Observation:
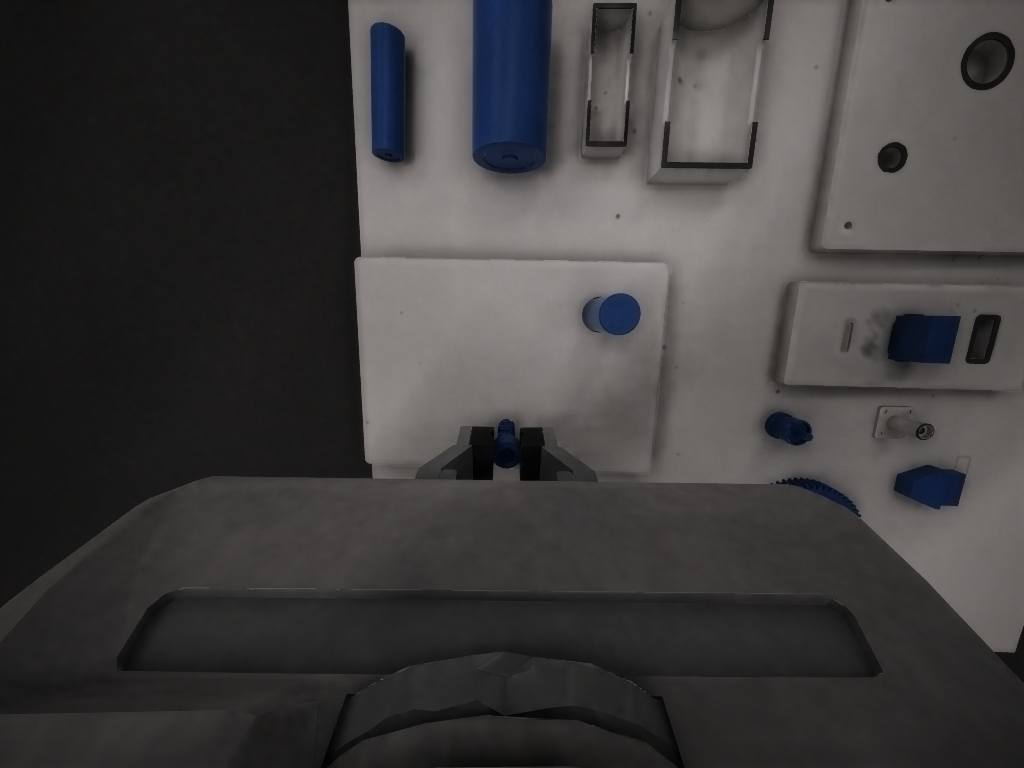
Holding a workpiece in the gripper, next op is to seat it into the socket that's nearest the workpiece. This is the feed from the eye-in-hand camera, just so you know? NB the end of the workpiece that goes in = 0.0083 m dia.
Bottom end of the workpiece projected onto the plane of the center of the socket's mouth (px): (507,423)
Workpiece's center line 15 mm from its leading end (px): (506,441)
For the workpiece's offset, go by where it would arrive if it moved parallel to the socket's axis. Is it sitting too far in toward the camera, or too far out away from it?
Too far in toward the camera
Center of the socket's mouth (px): (506,427)
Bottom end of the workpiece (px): (506,427)
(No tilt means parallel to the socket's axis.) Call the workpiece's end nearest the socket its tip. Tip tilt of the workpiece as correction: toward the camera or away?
As correction, the tip should be tilted 7° away from the camera.
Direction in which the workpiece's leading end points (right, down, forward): [-0.02, -0.31, 0.95]
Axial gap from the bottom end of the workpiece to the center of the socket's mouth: 6 mm
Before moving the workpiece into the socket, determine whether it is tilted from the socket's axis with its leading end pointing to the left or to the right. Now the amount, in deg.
4 degrees left
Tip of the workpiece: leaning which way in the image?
Left
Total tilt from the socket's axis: 8 degrees
